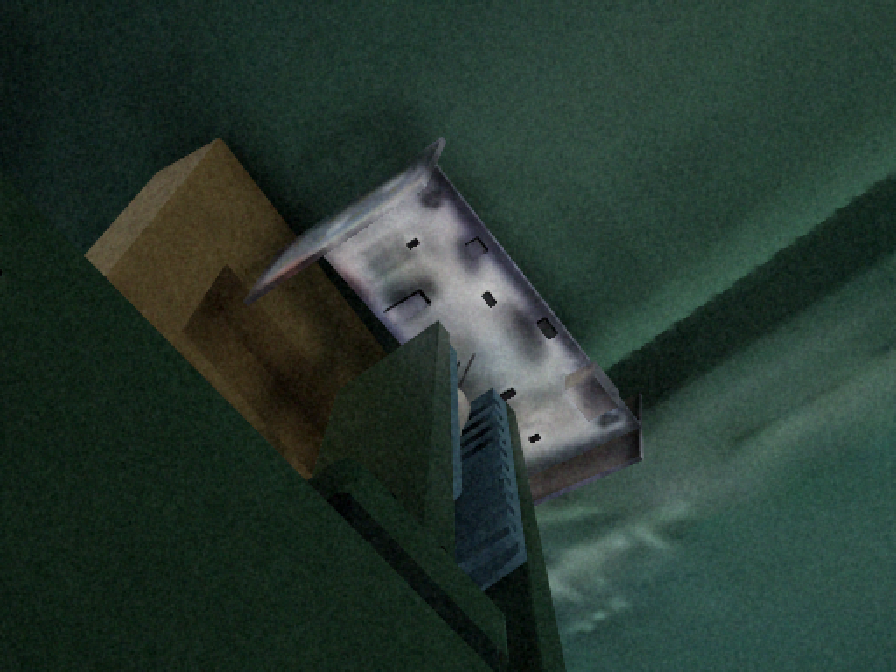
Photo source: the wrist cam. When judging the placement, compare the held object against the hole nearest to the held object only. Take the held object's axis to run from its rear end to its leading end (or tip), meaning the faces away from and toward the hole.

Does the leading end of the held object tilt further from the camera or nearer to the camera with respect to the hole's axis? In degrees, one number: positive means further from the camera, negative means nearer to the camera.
0

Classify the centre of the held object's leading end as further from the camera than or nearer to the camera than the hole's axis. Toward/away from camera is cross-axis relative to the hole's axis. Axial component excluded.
further

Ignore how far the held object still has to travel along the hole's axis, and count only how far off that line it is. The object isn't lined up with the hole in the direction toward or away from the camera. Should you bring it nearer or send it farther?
Nearer

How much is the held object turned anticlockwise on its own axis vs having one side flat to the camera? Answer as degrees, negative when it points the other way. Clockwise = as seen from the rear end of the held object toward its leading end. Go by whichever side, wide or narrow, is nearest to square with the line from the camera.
25

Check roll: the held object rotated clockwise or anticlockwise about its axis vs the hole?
clockwise

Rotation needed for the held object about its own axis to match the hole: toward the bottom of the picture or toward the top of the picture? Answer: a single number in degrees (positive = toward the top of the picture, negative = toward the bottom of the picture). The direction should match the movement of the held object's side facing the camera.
-4

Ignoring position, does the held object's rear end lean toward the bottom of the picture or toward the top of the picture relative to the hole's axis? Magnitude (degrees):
up, 8°

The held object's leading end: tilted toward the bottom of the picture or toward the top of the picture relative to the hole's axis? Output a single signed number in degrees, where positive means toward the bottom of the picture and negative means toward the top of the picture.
8

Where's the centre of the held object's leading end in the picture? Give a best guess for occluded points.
(373, 396)

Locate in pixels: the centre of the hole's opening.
(312, 420)

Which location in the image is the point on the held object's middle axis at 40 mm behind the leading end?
(529, 310)

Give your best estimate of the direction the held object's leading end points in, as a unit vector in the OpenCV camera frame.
[-0.78, 0.44, 0.45]

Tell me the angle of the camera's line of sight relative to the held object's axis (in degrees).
57°

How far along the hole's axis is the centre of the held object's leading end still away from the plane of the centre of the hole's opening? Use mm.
13.1 mm

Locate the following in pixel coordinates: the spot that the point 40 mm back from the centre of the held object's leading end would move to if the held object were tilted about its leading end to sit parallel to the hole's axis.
(542, 338)

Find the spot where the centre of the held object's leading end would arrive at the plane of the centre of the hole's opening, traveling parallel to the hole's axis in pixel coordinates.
(325, 412)

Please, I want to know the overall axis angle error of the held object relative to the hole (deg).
8°
